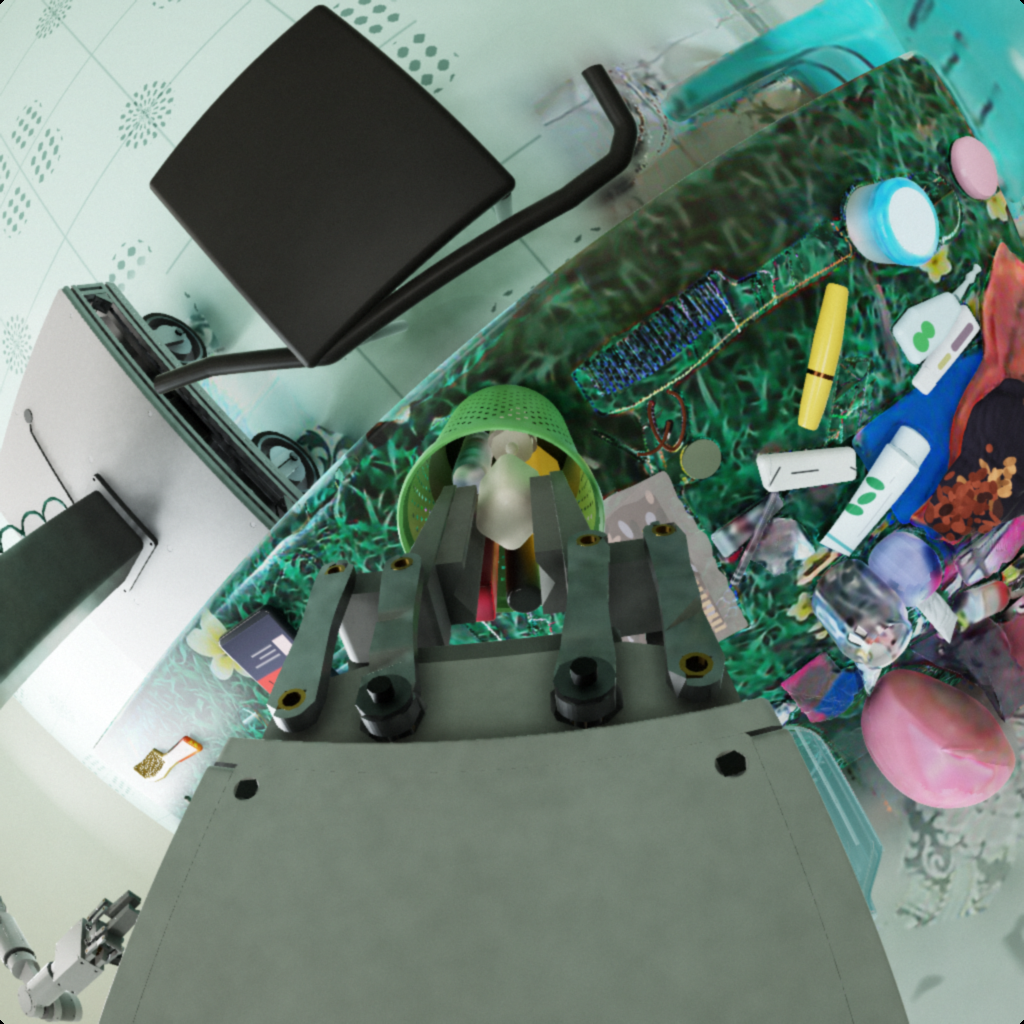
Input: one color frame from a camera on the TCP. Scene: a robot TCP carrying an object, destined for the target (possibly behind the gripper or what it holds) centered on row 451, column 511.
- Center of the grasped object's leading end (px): (509, 481)
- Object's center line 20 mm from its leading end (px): (509, 504)
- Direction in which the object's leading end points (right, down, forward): [0.00, -0.48, 0.88]
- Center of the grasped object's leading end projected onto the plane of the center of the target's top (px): (510, 454)
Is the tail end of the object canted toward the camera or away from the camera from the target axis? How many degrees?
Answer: Away, 4.4°
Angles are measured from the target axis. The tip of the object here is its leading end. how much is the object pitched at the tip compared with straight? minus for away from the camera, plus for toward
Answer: +4.4°
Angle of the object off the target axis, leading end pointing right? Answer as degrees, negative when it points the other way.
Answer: -0.7
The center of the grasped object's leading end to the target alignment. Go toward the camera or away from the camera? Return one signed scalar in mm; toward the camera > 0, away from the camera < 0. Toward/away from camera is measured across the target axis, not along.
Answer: 1.8
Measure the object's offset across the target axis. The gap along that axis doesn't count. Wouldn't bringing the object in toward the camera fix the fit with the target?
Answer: Yes
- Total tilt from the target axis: 4.4°
